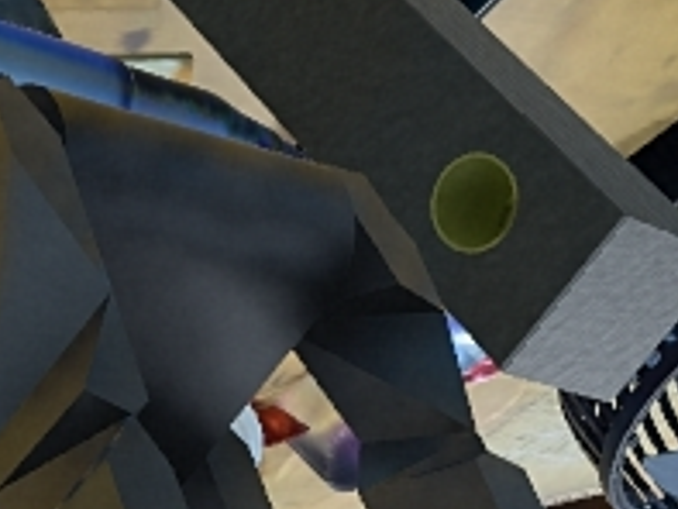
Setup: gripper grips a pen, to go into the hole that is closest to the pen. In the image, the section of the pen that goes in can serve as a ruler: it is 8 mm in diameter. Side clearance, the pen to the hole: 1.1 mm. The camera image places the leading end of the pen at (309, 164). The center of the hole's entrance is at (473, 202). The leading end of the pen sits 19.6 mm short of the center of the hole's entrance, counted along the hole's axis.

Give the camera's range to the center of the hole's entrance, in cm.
24.4 cm
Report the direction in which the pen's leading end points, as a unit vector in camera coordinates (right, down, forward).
[0.77, 0.31, 0.56]
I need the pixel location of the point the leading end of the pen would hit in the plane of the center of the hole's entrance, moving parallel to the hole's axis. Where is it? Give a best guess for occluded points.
(409, 200)
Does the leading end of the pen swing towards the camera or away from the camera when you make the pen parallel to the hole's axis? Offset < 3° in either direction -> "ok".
Away
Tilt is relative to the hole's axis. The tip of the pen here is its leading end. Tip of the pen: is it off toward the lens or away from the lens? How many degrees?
Toward the lens, 11°
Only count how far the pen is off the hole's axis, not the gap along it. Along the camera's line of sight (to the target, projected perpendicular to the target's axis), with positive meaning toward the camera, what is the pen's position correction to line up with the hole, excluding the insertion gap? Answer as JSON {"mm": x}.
{"mm": 8.3}
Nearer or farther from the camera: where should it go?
nearer
